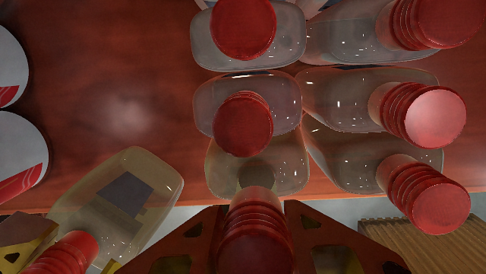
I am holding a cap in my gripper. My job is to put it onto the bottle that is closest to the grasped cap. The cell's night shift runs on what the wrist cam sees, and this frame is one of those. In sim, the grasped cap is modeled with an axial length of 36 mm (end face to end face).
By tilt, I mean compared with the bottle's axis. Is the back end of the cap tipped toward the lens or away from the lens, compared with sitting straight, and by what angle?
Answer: Toward the lens, 2.1°
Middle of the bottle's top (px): (256, 206)
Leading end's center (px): (255, 209)
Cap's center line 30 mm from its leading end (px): (254, 253)
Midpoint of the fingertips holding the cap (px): (253, 209)
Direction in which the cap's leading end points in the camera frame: [0.05, -0.20, 0.98]
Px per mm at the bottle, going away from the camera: 2.2
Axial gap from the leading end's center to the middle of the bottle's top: 4 mm
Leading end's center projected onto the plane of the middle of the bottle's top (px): (255, 205)
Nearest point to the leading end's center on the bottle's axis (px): (256, 210)
